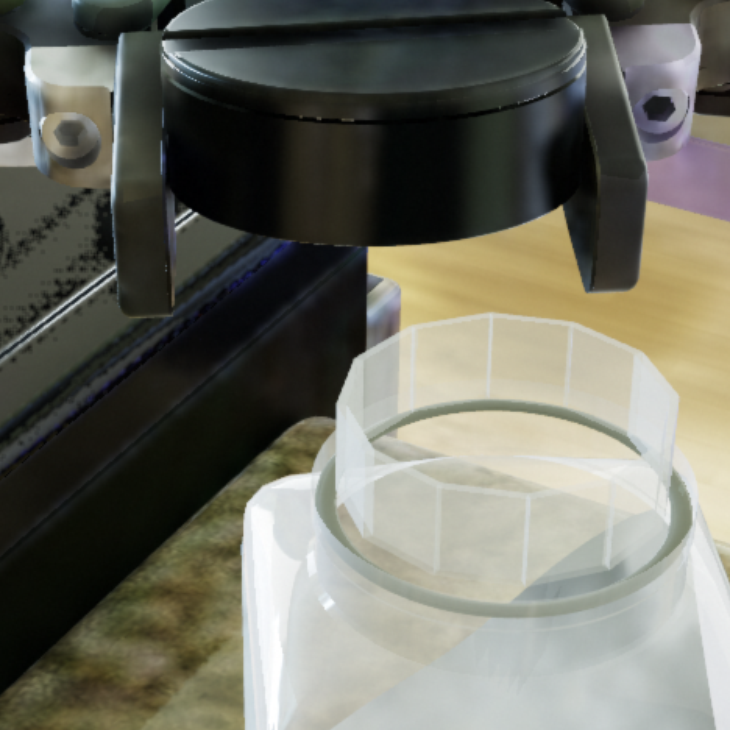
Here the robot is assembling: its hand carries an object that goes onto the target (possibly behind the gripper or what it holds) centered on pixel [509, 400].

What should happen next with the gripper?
Swing the object's top 7.3 degrees toward the camera, pivoting on its bottom. Move the object 19.5 mm right and 3.6 mm away from the camera. Then guide it straight on.
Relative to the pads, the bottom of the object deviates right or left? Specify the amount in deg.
Left, 0.4 degrees
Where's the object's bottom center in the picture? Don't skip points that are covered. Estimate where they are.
[375, 171]
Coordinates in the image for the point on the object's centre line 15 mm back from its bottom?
[374, 63]
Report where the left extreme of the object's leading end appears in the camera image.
[167, 170]
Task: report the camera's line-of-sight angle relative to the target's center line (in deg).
57.4 degrees
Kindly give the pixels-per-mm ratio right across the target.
7.0
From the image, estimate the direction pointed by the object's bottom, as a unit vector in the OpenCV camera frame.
[0.00, 0.91, 0.41]
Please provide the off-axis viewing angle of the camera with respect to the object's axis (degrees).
70.3 degrees
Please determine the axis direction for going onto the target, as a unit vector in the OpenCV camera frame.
[-0.03, 0.85, 0.53]
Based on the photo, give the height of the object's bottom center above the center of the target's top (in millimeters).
37.5 mm
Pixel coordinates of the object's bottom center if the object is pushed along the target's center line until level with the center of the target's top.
[371, 408]
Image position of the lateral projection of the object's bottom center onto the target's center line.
[521, 164]
